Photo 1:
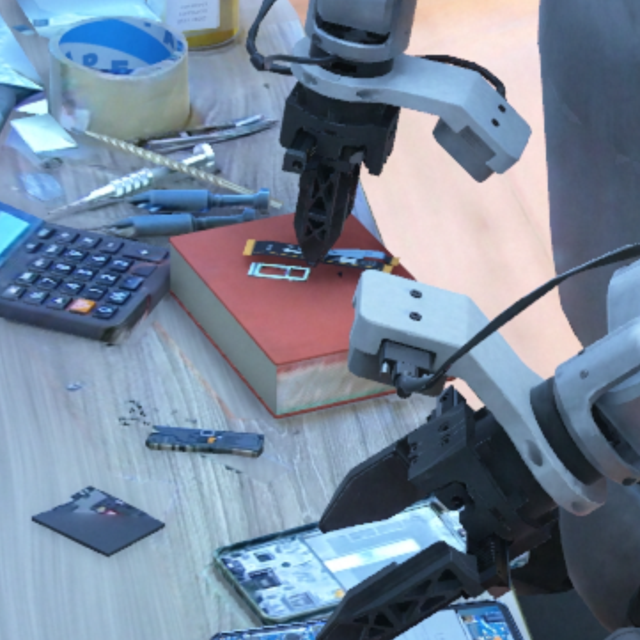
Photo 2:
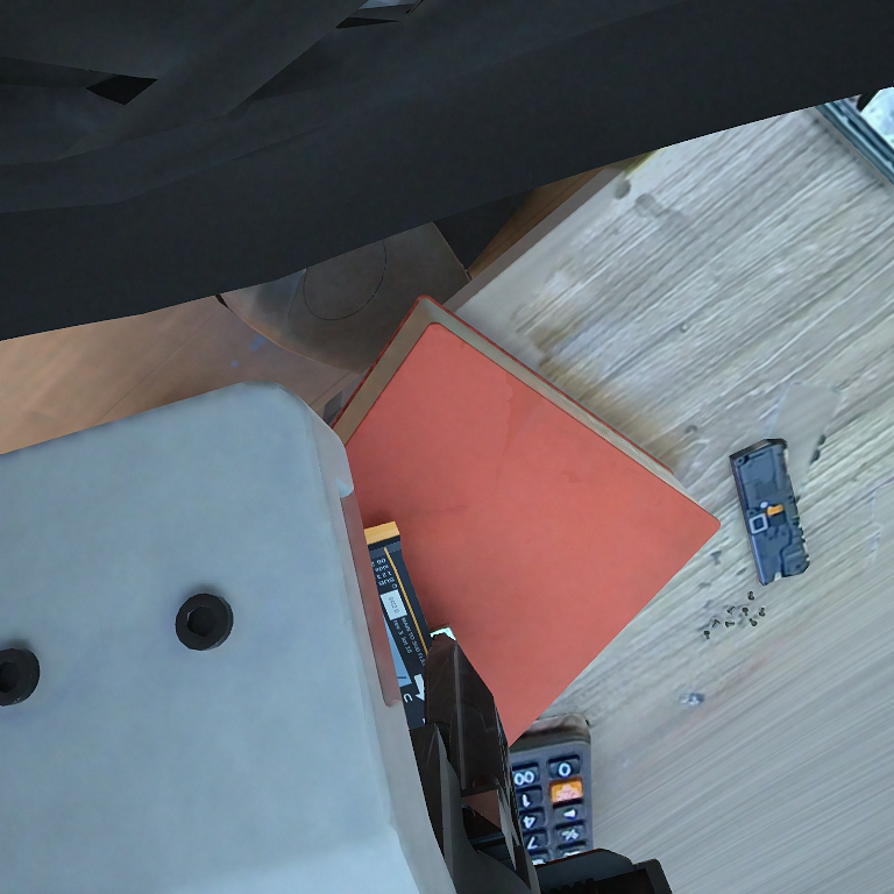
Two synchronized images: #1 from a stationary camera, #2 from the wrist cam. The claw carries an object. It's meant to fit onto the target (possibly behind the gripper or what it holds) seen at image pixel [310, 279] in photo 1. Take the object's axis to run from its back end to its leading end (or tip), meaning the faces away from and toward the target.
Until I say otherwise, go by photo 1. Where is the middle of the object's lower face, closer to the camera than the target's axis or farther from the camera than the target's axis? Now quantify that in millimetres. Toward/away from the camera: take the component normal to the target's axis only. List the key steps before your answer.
Photo 1: leading end at (319, 258), target at (310, 279)
Photo 2: leading end at (405, 643), target at (435, 622)
Let g be the gap along the axis, d the offset away from photo 1's camera, and s the offset to the right in photo 1
s ≈ 5.1 mm
In photo 1 it looks 12.6 mm out along the axis: 0.87 g + 0.49 d = 12.6
In photo 2 it looks -10.1 mm across the axis (right is positive): -0.92 d - 0.39 s = -10.1
Solving: g = 9.5 mm, d = 8.8 mm
So: Farther, 8.8 mm
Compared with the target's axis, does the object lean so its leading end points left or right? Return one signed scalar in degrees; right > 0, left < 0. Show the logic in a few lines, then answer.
Leading end at (319, 258)
10 mm back along its center line: (320, 243)
If it were straight, that would be at (320, 243)
The difference has a component of 0.2 px right
At about 1.69 px/mm, that's 0.2 / 1.69 = 0.1 mm
Its back end leans asin(0.1 / 10) = 1° that way, so its leading end points left
So: -1
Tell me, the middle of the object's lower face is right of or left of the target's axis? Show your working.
Leading end at (319, 258), target at (310, 279)
Gap along the axis ≈ 9.4 mm
Pushed straight on, it lands at (319, 272)
Its miss has a component of 8.7 px right
Scale that way ≈ 1.68 px/mm
Offset = 8.7 / 1.68 = 5.2 mm
So: Right
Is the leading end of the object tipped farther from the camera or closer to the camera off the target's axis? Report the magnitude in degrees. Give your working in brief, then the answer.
Leading end at (319, 258)
10 mm back along its center line: (320, 243)
If it were straight, that would be at (320, 243)
The difference has a component of 0.0 px farther from the camera
At about 0.82 px/mm, that's 0.0 / 0.82 = 0.0 mm
Its back end leans asin(0.0 / 10) = 0° that way
So: 0°
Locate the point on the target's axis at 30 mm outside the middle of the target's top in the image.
(311, 235)
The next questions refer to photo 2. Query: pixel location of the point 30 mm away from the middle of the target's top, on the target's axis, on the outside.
(445, 691)
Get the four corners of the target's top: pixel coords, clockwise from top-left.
(432, 318), (729, 521), (437, 824), (152, 718)
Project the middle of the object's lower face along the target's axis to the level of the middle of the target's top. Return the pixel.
(404, 623)
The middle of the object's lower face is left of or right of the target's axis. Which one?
Left
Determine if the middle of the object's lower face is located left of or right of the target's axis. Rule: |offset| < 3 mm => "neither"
Left
